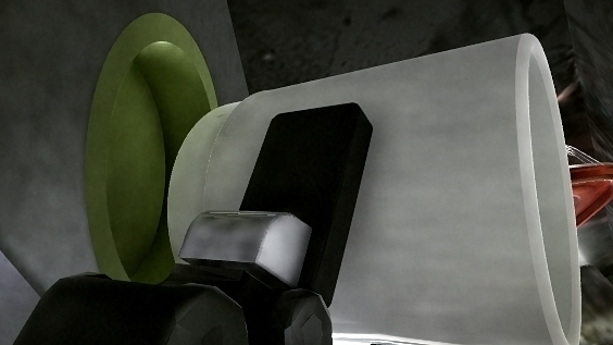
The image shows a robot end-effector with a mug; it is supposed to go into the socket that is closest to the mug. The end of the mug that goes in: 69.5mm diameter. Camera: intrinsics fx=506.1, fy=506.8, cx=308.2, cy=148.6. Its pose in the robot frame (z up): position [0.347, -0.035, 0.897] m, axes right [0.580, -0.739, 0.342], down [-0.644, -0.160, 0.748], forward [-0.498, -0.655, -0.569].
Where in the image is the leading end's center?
(246, 211)

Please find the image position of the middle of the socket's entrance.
(174, 169)

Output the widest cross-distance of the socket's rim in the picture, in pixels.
259 px

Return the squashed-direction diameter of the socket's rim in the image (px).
111 px

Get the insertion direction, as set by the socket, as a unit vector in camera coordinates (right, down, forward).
[-0.99, 0.01, 0.16]

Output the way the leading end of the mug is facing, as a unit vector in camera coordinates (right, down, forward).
[-0.85, 0.12, 0.52]

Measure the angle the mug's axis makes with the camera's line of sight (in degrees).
51 degrees

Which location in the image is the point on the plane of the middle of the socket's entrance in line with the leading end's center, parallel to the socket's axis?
(195, 211)

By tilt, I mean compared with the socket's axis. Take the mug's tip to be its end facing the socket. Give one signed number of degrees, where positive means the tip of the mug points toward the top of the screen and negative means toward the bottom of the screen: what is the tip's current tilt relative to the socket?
-4

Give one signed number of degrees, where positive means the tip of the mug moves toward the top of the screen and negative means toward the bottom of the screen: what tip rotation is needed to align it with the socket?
4

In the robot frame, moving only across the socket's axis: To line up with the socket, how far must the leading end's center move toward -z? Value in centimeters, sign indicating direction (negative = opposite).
0.28

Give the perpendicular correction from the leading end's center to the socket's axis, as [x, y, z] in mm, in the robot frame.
[14.5, 13.5, -2.8]

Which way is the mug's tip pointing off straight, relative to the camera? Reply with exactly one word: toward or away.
away

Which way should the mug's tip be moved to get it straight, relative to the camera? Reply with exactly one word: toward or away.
toward

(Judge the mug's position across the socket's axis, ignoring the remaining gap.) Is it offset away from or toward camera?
Away

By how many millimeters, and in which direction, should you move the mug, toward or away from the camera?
15.8 mm toward the camera

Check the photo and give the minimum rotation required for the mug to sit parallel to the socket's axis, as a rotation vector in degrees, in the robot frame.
[12, -1, -20]

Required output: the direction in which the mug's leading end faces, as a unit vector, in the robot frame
[-0.83, 0.27, -0.50]
